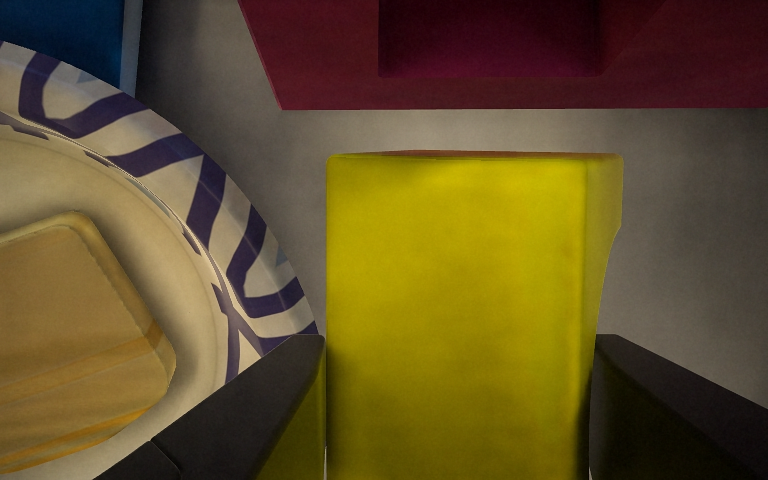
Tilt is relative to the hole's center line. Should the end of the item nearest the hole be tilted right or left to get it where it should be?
left
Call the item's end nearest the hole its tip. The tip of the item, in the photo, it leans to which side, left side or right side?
right
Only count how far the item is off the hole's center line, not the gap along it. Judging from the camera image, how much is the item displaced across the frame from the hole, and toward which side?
2.8 mm toward the left
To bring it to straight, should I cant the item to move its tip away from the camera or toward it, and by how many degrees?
Tip away from the camera, 14°
